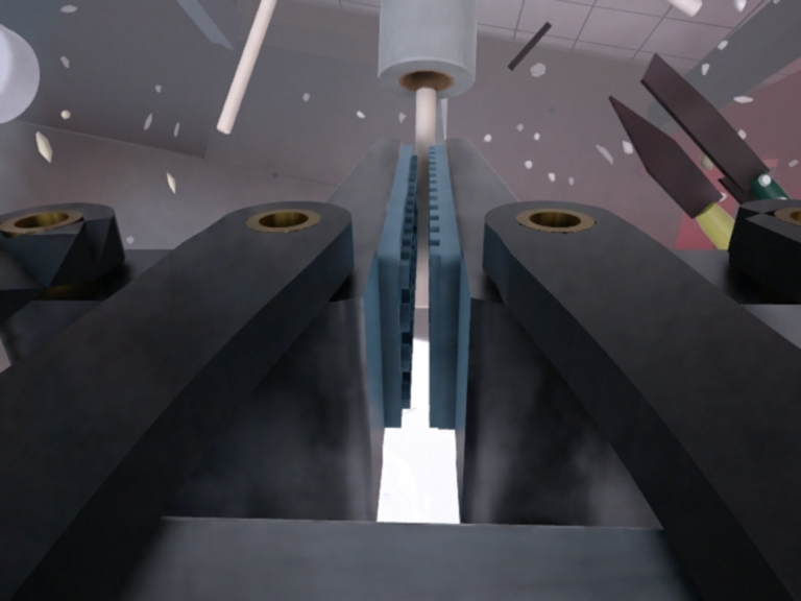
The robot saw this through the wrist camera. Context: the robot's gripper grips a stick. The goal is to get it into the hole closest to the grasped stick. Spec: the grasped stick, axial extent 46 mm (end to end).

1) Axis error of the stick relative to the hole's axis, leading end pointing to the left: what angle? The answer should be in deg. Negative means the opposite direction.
0.9
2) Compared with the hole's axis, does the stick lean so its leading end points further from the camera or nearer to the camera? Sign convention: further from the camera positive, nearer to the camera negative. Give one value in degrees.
-1.5
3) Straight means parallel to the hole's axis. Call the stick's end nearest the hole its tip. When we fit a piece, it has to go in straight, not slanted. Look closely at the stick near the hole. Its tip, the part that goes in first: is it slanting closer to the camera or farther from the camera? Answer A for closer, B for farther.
A
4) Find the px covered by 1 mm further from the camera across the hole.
2.0
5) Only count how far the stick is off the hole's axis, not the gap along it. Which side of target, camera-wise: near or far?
Far.
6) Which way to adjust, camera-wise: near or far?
Near.
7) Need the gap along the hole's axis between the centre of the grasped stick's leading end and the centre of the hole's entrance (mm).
0.2 mm
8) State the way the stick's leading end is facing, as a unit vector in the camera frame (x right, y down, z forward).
[0.02, -1.00, -0.01]
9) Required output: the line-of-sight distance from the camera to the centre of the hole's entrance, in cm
12.1 cm
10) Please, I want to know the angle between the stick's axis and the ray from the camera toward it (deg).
69.4°
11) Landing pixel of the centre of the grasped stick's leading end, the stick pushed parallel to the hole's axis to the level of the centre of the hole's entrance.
(426, 88)
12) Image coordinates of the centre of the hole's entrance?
(426, 81)
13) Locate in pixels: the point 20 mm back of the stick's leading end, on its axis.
(424, 184)
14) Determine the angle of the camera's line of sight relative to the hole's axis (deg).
67.2°
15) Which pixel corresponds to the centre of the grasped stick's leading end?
(426, 89)
